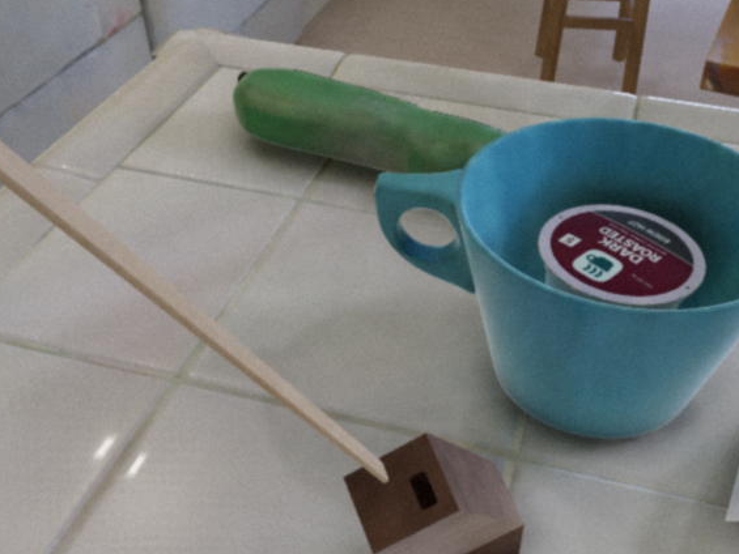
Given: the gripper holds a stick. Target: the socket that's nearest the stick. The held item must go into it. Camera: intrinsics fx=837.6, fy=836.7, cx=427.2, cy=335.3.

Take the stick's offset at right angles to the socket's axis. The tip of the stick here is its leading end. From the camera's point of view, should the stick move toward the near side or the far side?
Toward the near side.

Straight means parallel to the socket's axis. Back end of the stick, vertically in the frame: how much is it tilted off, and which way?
10°, up

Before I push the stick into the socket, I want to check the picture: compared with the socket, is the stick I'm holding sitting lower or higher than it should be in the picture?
higher
